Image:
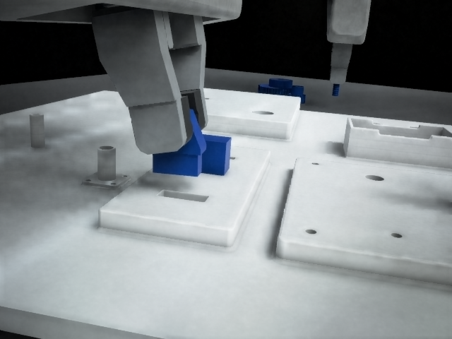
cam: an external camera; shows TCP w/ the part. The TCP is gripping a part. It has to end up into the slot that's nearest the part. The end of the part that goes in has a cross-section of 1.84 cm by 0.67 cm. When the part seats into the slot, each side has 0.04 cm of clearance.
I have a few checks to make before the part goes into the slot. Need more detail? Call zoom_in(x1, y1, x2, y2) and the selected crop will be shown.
zoom_in(120, 130, 230, 240)
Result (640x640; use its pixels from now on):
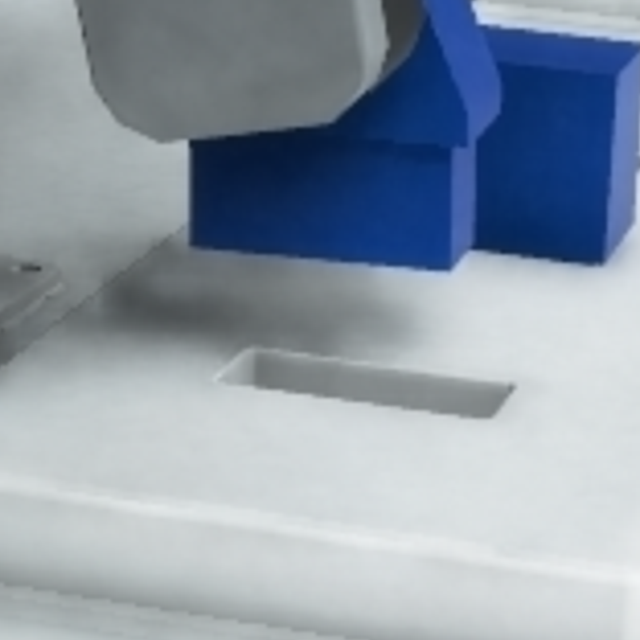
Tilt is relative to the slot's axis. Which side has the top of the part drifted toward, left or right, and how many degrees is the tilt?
Left, 2°
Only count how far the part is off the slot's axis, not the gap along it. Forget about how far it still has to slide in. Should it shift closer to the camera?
Yes
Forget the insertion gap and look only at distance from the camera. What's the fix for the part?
Move it toward the camera.
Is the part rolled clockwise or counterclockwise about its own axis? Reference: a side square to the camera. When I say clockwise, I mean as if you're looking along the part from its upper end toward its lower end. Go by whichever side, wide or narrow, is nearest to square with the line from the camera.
Clockwise
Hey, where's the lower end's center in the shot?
(332, 245)
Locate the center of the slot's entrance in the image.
(366, 381)
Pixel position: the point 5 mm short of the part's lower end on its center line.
(333, 176)
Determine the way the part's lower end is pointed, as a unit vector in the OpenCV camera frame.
[-0.04, 0.95, 0.30]
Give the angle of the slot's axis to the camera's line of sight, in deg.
70
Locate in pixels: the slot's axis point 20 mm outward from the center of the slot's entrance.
(378, 99)
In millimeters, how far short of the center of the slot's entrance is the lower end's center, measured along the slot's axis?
8.3 mm
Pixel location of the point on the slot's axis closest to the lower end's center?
(371, 267)
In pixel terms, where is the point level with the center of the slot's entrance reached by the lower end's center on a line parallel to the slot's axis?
(328, 357)
